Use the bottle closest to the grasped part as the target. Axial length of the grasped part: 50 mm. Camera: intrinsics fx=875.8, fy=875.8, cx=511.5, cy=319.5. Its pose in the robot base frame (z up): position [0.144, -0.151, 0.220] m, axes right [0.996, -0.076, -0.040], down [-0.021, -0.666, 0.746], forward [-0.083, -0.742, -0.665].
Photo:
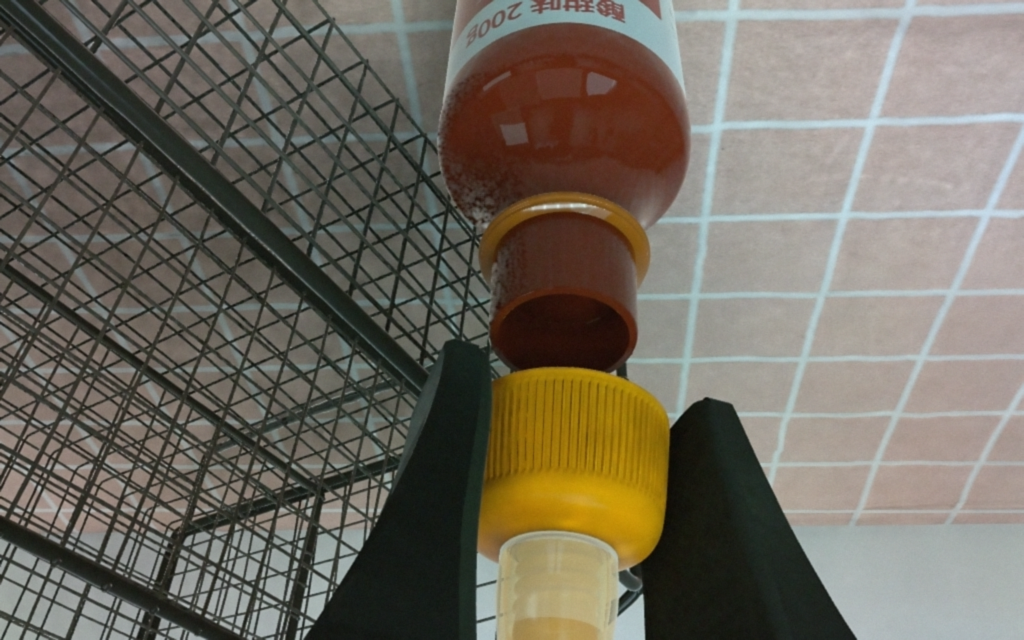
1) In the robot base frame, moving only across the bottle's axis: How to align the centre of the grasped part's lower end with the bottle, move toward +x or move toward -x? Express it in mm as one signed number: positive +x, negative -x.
-0.1
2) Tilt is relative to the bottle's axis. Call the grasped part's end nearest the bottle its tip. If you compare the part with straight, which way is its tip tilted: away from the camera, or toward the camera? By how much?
Toward the camera, 5 degrees
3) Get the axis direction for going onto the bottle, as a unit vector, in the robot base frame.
[0.00, 0.00, -1.00]
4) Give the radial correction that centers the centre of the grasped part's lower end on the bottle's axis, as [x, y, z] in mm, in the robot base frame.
[-0.1, 5.9, 0.0]
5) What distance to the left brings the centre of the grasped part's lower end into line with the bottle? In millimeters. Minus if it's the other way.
0.3
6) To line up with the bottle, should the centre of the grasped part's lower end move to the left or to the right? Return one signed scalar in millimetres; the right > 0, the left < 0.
-0.3
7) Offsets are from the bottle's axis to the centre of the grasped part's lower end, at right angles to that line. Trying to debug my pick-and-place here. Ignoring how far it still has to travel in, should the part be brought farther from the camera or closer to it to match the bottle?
Closer
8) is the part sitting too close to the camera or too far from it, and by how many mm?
too far from the camera, 5.9 mm
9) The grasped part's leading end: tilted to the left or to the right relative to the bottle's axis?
Right
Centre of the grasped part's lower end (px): x=565, y=422
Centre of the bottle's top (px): x=563, y=339
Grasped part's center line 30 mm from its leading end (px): x=557, y=611
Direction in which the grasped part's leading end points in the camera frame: [0.07, -0.80, 0.60]
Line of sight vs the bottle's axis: 49°
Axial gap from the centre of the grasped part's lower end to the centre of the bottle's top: 12.3 mm
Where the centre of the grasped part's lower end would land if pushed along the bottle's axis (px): x=565, y=362
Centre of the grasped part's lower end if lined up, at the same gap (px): x=563, y=400
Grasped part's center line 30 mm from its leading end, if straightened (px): x=565, y=605
